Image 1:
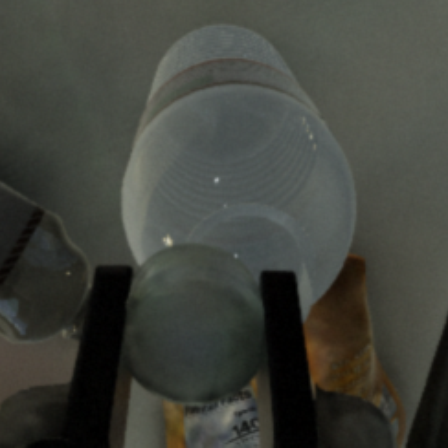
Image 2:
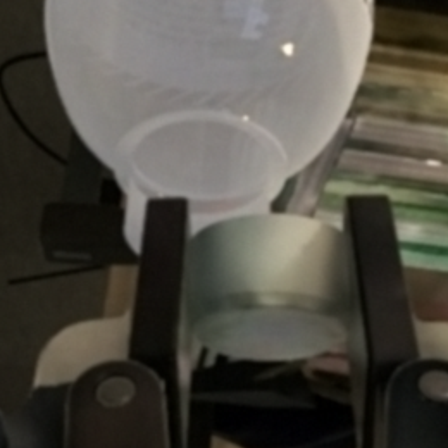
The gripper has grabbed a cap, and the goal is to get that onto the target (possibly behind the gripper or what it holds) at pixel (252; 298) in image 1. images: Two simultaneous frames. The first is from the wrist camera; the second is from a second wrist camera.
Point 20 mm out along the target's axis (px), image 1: (261, 357)
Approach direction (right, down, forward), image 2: [0.03, -0.80, 0.59]
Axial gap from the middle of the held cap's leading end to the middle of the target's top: 0.37 cm
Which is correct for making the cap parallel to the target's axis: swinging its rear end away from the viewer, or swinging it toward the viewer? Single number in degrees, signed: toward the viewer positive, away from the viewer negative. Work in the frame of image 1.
-8
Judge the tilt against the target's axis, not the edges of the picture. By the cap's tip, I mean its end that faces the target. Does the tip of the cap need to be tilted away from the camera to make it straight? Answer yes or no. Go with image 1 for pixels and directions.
no
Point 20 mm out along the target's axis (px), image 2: (192, 342)
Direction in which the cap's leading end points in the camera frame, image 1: [-0.02, -0.18, 0.98]
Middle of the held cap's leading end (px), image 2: (270, 252)
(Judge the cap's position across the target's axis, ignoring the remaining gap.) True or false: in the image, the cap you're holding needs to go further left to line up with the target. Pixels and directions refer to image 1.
False
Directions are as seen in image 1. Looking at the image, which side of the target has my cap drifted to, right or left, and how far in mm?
Left, 12.0 mm
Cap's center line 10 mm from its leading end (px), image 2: (270, 309)
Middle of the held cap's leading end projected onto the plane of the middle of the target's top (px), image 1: (193, 298)
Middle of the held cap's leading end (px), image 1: (193, 308)
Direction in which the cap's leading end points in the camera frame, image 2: [0.03, -0.88, 0.48]
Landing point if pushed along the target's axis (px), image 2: (270, 233)
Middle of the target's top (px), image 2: (197, 234)
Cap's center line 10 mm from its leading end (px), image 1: (193, 330)
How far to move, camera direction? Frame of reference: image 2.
0.7 mm away from the camera.
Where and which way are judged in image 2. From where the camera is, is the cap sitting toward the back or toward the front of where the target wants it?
front
